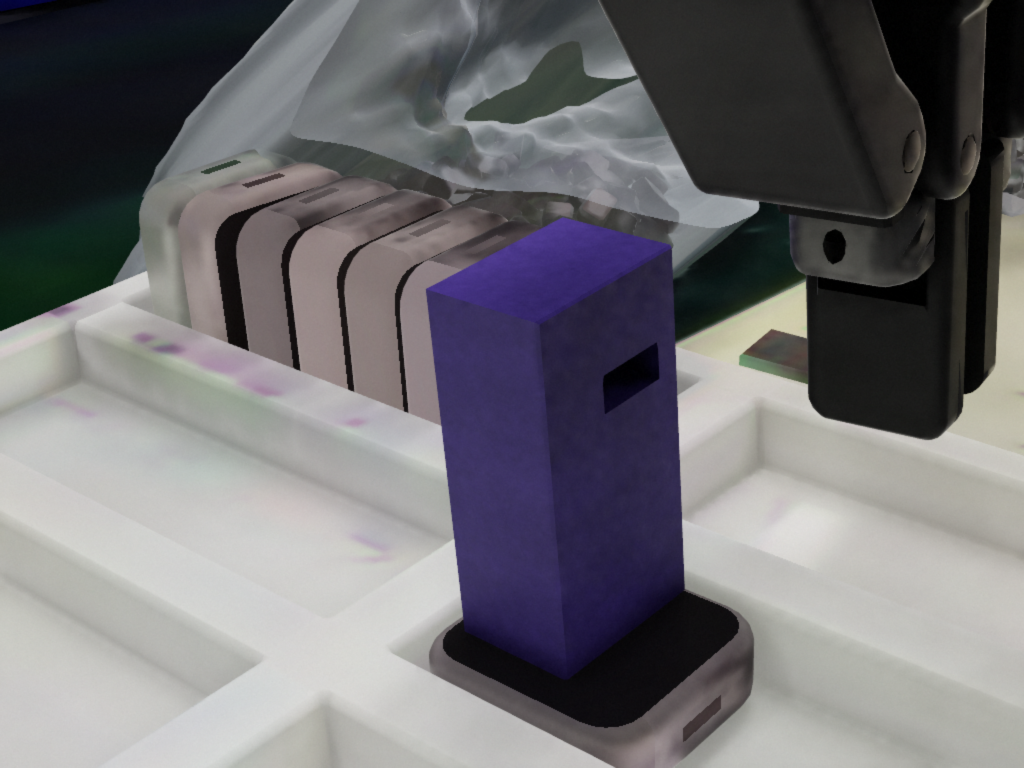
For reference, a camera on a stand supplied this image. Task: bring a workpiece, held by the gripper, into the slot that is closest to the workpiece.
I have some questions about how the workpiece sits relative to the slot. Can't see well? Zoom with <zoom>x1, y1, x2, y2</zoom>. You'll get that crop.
<zoom>540, 130, 920, 510</zoom>
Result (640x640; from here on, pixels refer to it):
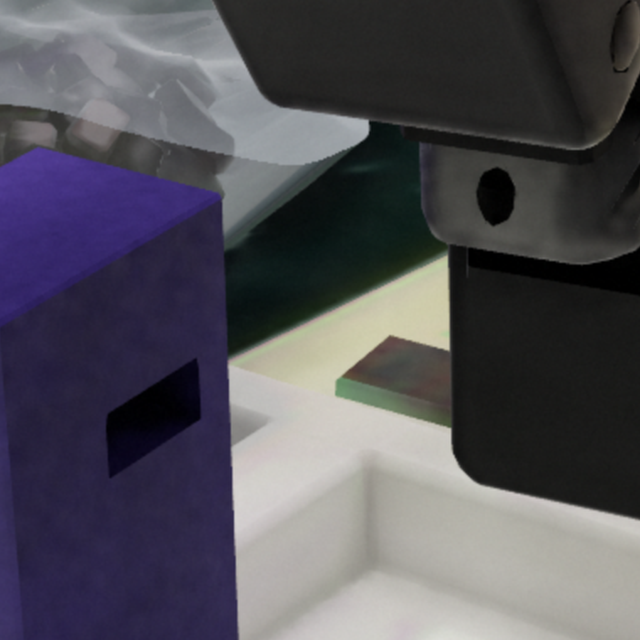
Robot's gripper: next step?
Swing the workpiece's rear end 5° toward the camera, pivoting on its leading end. Shift the workpiece 10.7 mm down in the image and 4.9 mm away from the camera. Then slide it straight in.
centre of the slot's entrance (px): (154, 417)
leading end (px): (361, 364)
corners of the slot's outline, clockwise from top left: (105, 415), (198, 356), (201, 418), (109, 479)
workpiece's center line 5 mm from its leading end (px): (409, 377)
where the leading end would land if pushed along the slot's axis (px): (159, 305)
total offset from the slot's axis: 11.8 mm
